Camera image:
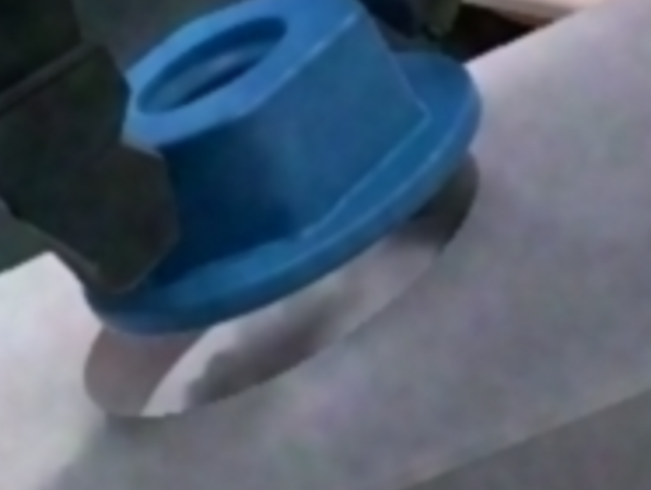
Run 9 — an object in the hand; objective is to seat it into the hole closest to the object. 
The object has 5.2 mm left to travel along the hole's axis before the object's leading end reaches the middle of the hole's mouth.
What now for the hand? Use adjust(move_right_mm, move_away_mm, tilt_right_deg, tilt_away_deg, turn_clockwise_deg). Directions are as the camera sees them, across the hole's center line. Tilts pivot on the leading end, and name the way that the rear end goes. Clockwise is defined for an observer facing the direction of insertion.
adjust(-3.2, 2.1, 0, 1, 0)

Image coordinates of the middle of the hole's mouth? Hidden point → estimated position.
[279, 268]

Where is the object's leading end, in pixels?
[287, 199]

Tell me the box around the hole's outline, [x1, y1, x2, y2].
[83, 137, 479, 416]

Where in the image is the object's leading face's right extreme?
[475, 86]

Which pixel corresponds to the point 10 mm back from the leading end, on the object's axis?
[226, 92]

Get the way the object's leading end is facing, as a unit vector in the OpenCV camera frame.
[0.47, 0.86, 0.18]

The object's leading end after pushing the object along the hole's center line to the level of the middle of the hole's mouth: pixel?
[319, 255]

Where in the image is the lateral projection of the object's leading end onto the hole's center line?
[247, 213]

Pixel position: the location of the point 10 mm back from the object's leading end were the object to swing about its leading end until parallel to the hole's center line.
[225, 91]

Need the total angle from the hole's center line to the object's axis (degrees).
1

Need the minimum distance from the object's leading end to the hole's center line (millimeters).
3.8
